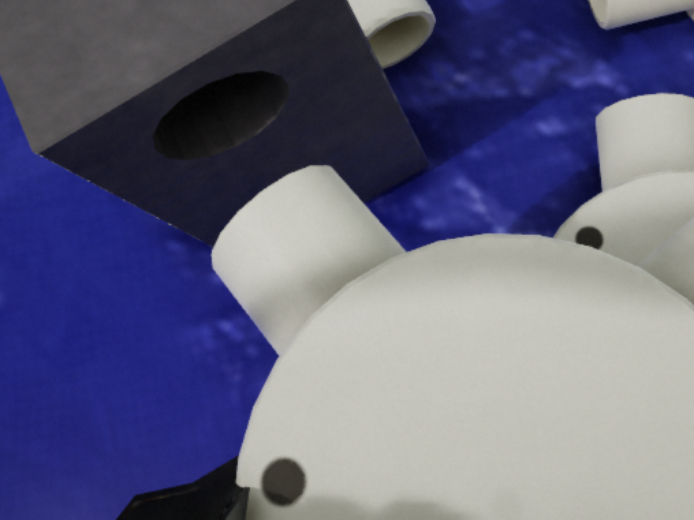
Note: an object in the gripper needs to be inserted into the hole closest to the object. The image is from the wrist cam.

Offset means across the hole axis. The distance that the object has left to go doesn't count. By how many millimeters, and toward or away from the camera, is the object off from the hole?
6.9 mm toward the camera.
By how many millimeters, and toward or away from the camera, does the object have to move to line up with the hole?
6.9 mm away from the camera.
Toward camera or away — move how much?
6.9 mm away from the camera.
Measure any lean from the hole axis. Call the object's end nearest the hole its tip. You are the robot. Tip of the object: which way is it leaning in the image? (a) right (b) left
b
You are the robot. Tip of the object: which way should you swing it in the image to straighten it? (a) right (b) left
a
